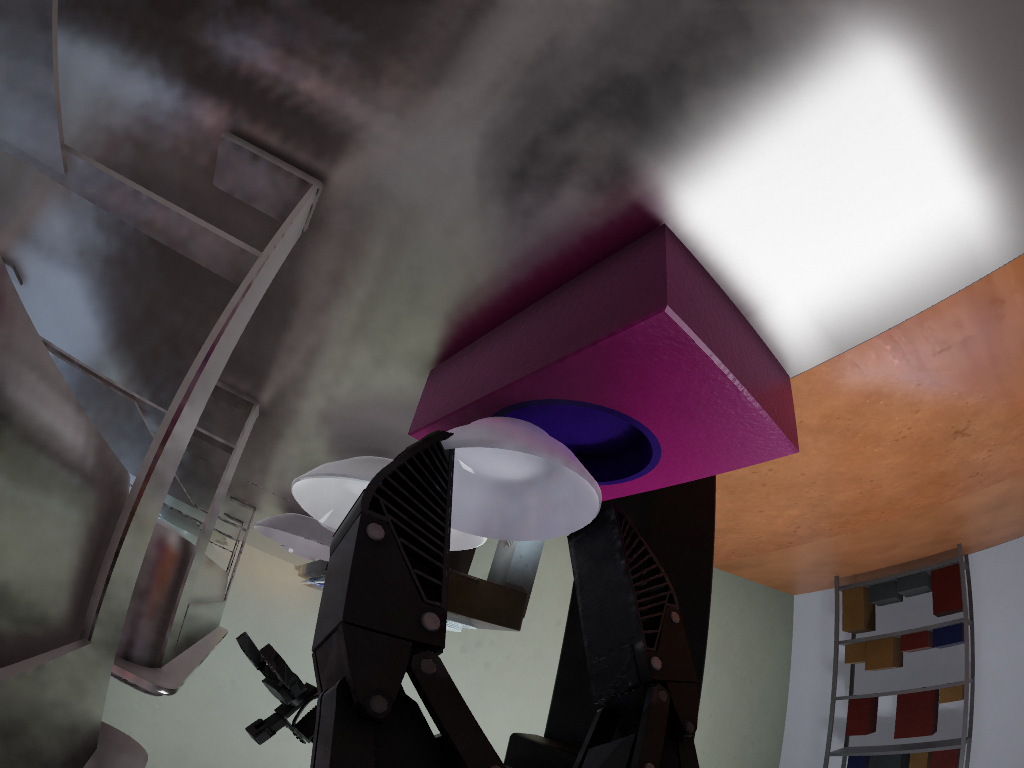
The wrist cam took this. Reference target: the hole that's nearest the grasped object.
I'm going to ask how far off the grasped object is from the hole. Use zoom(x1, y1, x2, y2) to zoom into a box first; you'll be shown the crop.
zoom(300, 140, 820, 660)
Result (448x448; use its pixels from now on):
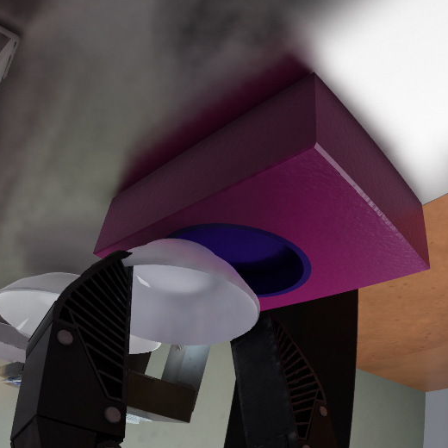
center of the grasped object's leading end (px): (178, 263)
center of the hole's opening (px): (234, 266)
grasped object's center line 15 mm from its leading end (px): (174, 292)
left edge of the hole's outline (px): (166, 252)
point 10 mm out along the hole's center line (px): (231, 285)
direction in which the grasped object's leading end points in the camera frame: [0.11, -0.75, 0.65]
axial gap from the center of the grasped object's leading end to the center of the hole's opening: 7.2 mm
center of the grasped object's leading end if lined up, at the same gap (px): (232, 280)
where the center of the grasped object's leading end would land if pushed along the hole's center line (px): (181, 248)
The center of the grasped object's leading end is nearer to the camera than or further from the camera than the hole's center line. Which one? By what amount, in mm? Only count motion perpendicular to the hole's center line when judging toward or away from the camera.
6.8 mm nearer
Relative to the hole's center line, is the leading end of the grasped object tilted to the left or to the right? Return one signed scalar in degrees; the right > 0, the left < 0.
-5
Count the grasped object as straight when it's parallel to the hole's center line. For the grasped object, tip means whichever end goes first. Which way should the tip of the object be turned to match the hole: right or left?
Right
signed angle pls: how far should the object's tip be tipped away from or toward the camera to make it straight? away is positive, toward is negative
-7°
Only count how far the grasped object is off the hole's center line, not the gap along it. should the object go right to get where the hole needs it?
yes
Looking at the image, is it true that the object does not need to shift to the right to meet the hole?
No
